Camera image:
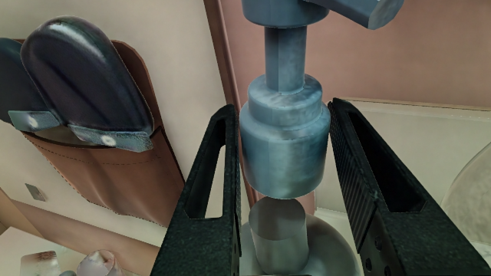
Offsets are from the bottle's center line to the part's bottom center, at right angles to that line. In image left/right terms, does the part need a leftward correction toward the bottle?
Yes

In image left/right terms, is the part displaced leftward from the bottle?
No

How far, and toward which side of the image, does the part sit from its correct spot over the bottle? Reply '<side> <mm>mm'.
right 5.1mm

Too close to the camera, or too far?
Too far.

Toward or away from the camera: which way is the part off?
Away from the camera

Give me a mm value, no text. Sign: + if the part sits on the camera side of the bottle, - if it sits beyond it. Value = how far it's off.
-2.4

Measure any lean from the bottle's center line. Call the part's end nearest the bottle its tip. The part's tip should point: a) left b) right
b

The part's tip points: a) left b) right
a
